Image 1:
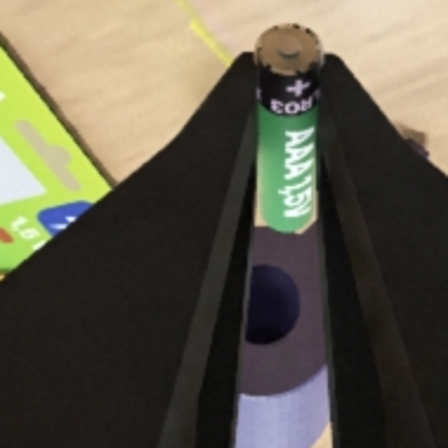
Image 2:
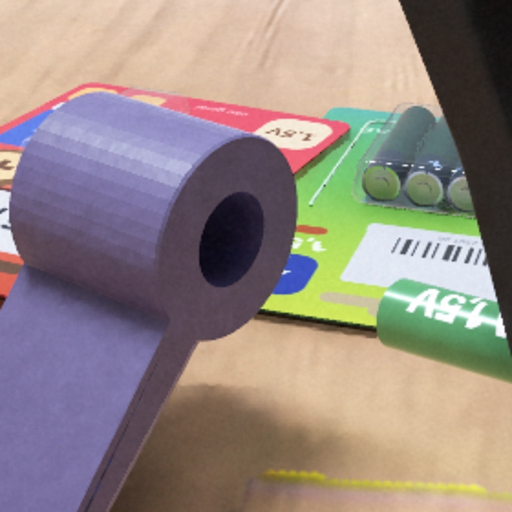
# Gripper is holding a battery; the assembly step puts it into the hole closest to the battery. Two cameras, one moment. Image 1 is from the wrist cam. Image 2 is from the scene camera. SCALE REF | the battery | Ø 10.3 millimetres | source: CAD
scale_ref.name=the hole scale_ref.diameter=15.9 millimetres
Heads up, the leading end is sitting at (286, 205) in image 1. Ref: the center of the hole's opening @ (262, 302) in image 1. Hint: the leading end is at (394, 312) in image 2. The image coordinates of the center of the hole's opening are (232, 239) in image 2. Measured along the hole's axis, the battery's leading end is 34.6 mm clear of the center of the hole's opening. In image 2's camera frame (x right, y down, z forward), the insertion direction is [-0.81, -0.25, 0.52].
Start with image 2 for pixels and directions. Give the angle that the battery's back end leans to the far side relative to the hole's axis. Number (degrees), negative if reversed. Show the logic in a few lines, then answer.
If it were straight, the battery would be seen about 61° from end-on
It's seen about 59° from end-on
Its back end leans 61 - 59 = 2° to the near side, so its leading end points to the far side
Final answer: -2
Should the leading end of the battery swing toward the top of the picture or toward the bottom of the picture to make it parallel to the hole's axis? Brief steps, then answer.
Leading end at (394, 312)
10 mm back along its center line: (453, 328)
If it were straight, that would be at (453, 333)
The difference has a component of 4.5 px toward the top of the picture
At about 7.2 px/mm, that's 4.5 / 7.2 = 0.6 mm
Its back end leans asin(0.6 / 10) = 3° that way, so its leading end points toward the bottom of the picture
Final answer: up
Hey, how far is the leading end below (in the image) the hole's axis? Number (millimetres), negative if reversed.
+2.2
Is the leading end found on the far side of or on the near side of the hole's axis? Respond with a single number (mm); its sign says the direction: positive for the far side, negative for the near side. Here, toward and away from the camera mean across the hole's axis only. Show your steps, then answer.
Image 2: leading end at (394, 312), hole at (232, 239)
Image 1: leading end at (286, 205), hole at (262, 302)
Let g be the gap along the axis, d the offset away from image 2's camera, and s the offset downward in image 2
s ≈ 2.2 mm
In image 2 it looks 25.3 mm out along the axis: 0.8 g + 0.6 d = 25.3
In image 1 it looks 4.6 mm across the axis (right is positive): -0.81 d + 0.58 s = 4.6
Solving: g = 34.7 mm, d = -4.1 mm
Final answer: -4.1
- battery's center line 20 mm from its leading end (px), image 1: (287, 141)
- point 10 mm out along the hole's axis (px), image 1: (262, 276)
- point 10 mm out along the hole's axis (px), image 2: (281, 256)
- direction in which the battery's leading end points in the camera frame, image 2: [-0.82, -0.18, 0.55]
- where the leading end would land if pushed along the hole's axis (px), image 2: (213, 247)
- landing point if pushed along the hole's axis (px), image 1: (284, 305)
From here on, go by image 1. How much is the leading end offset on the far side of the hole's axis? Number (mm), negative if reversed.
-0.5
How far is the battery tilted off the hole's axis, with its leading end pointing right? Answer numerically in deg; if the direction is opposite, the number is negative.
0
